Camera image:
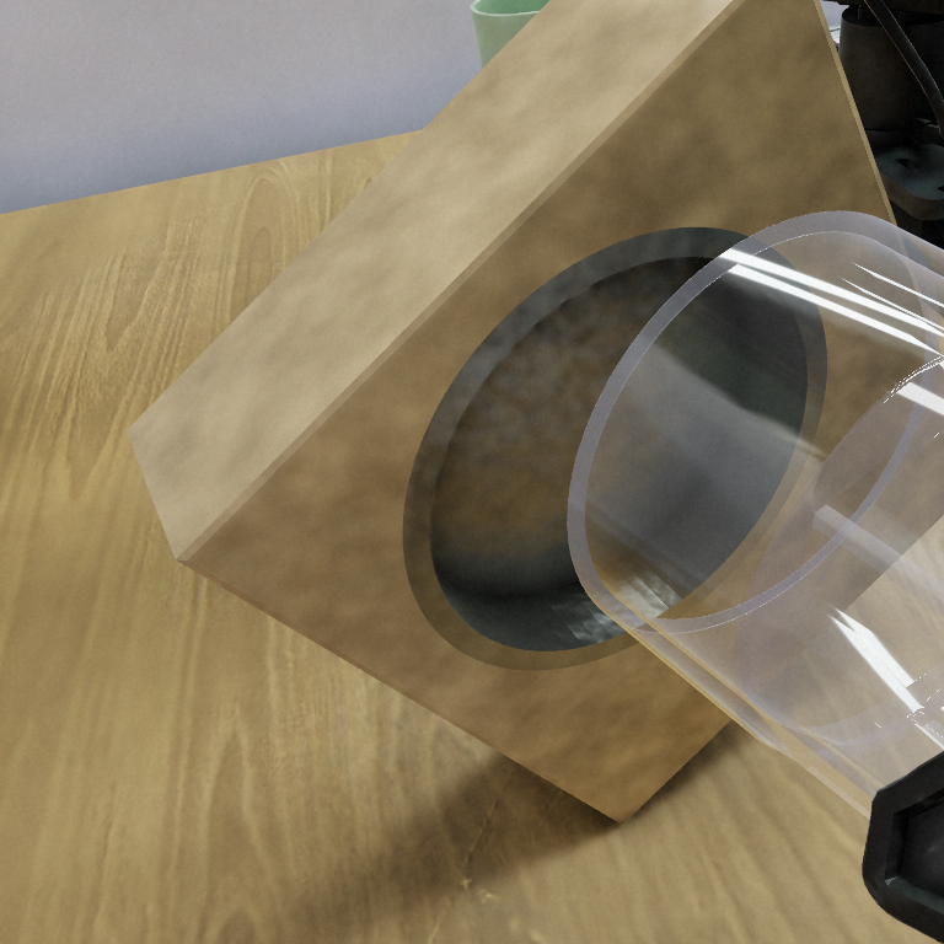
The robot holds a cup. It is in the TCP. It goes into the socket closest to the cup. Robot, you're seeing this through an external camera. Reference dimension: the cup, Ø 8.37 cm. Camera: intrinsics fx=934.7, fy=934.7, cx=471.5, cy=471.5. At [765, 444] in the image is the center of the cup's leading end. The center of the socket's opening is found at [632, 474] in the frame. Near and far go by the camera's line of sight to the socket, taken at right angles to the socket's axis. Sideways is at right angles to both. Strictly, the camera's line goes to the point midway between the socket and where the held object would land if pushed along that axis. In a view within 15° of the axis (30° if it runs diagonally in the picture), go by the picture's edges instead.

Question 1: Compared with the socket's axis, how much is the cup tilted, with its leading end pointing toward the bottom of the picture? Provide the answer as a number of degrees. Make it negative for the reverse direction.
1
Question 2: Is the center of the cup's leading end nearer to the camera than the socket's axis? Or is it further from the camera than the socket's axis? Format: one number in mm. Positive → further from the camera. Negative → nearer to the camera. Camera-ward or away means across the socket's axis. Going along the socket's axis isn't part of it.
5
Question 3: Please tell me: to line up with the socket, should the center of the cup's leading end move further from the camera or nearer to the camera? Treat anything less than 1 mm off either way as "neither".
nearer
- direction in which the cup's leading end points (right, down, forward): [-0.46, -0.48, 0.75]
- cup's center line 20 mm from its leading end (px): [850, 500]
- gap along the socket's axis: 15 mm
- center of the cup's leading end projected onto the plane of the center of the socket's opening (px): [710, 406]
